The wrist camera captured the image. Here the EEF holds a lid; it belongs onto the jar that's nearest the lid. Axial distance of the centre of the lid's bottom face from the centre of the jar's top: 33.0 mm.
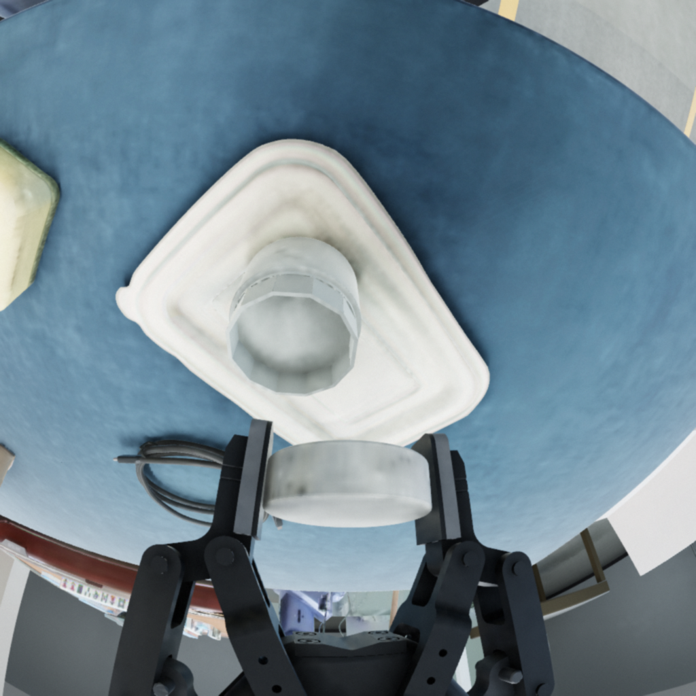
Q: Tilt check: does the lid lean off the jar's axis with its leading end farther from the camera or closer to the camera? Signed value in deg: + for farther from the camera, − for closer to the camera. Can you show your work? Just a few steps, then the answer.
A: If it were straight, the lid would be seen about 58° from end-on
It's seen about 72° from end-on
Its back end leans 72 - 58 = 14° farther from the camera, so its leading end points closer to the camera
So: -14
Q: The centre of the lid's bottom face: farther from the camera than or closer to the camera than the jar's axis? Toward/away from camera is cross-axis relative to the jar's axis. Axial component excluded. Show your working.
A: Leading end at (347, 469), jar at (290, 350)
Gap along the axis ≈ 33.0 mm
Pushed straight on, it lands at (344, 398)
Its miss has a component of 46.9 px farther from the camera
Scale that way ≈ 1.96 px/mm
Offset = 46.9 / 1.96 = 23.9 mm
So: Farther
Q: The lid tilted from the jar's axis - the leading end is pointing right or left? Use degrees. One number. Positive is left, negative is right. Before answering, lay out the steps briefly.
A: Leading end at (347, 469)
10 mm back along its center line: (347, 498)
If it were straight, that would be at (348, 495)
The difference has a component of 1.0 px left
At about 3.1 px/mm, that's 1.0 / 3.1 = 0.3 mm
Its back end leans asin(0.3 / 10) = 2° that way, so its leading end points right
So: -2
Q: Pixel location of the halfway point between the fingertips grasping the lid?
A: (348, 444)
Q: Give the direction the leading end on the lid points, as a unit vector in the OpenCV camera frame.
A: [0.01, -0.79, 0.61]
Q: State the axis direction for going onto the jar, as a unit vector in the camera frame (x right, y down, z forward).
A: [-0.04, -0.62, 0.78]
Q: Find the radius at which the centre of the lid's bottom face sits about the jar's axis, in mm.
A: 31.5 mm
